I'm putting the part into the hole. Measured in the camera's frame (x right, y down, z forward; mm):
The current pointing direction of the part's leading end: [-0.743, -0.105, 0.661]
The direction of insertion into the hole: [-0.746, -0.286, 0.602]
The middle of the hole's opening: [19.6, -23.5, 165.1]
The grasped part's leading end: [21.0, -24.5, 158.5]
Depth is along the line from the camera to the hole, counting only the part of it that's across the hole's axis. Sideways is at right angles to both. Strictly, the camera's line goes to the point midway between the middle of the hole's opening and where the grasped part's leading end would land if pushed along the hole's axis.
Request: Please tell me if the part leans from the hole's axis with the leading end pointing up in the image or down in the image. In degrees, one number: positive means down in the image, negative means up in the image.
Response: 11
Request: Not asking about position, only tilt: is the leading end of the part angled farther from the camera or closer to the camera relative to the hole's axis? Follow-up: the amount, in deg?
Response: 3 degrees farther
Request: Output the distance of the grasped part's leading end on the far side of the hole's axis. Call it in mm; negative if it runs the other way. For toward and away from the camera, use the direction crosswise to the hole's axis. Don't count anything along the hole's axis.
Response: -4.2
